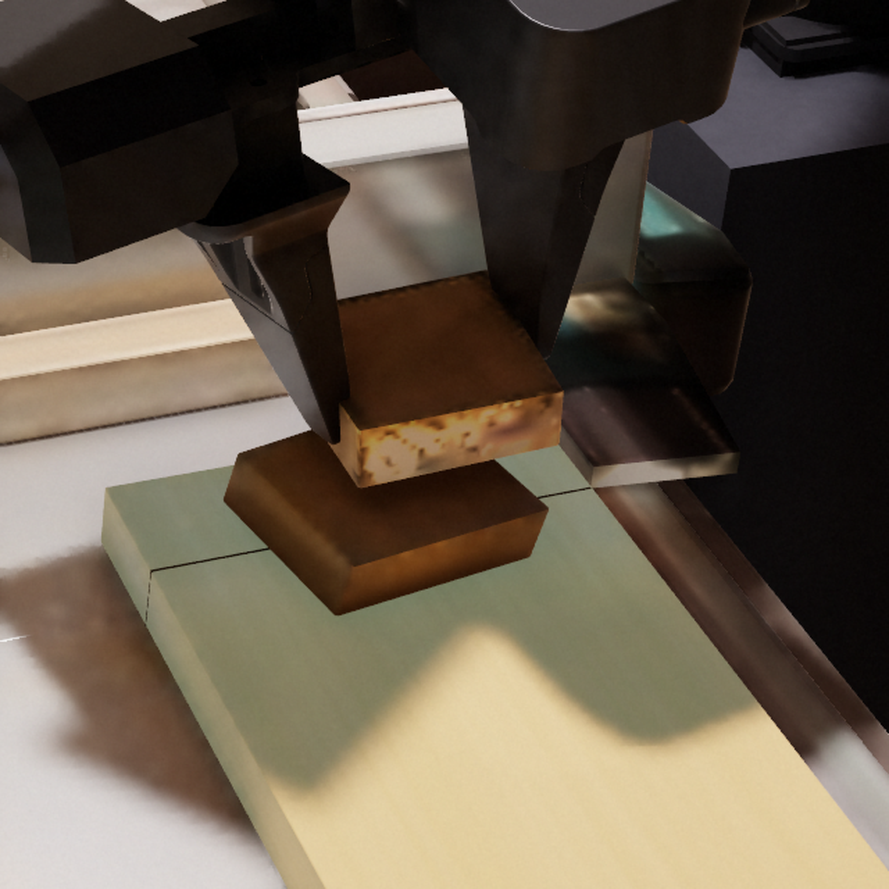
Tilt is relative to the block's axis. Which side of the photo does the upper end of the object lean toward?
The left.

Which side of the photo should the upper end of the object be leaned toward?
The right.

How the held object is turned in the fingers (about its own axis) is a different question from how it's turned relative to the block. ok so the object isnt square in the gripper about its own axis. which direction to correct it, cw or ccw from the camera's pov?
ccw

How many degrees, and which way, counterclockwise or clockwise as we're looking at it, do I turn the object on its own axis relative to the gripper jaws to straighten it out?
15 degrees counterclockwise

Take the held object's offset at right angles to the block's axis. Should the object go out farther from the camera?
No

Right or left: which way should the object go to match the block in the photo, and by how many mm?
Left, 4.4 mm

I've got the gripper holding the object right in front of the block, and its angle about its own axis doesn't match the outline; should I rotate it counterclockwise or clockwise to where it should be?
Rotate it 15° counterclockwise.
